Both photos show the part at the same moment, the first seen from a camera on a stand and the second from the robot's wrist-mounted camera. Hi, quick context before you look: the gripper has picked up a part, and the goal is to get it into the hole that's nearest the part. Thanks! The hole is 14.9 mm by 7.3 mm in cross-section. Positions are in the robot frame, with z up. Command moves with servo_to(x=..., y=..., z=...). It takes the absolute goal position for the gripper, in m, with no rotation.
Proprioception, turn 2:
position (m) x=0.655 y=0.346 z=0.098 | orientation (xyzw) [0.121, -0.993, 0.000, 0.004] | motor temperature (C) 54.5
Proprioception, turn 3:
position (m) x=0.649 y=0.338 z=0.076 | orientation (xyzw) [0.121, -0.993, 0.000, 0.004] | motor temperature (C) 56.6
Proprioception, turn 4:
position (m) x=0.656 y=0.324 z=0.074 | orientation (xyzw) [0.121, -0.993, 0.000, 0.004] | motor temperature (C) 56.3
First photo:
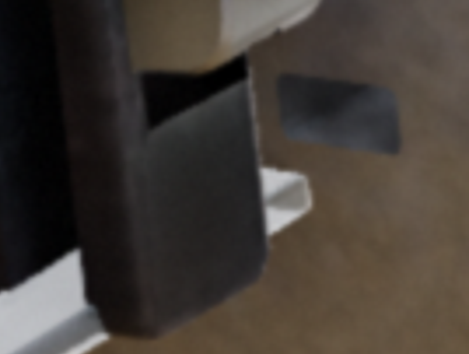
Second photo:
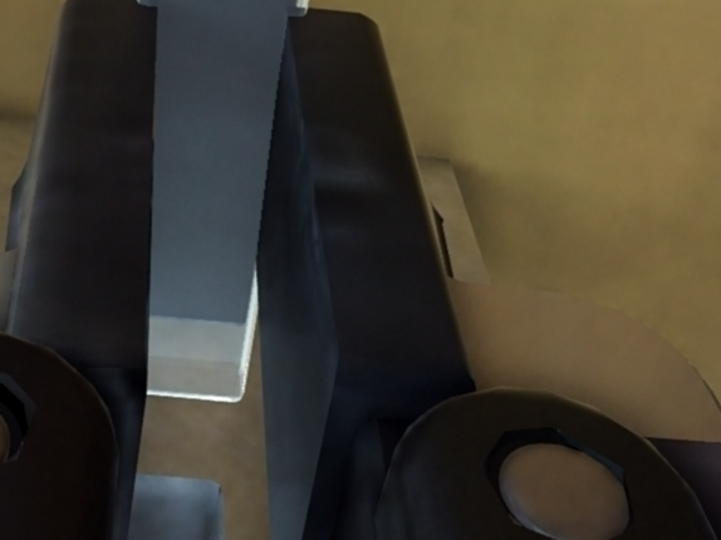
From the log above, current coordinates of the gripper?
x=0.656 y=0.324 z=0.074
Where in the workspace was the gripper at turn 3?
x=0.649 y=0.338 z=0.076
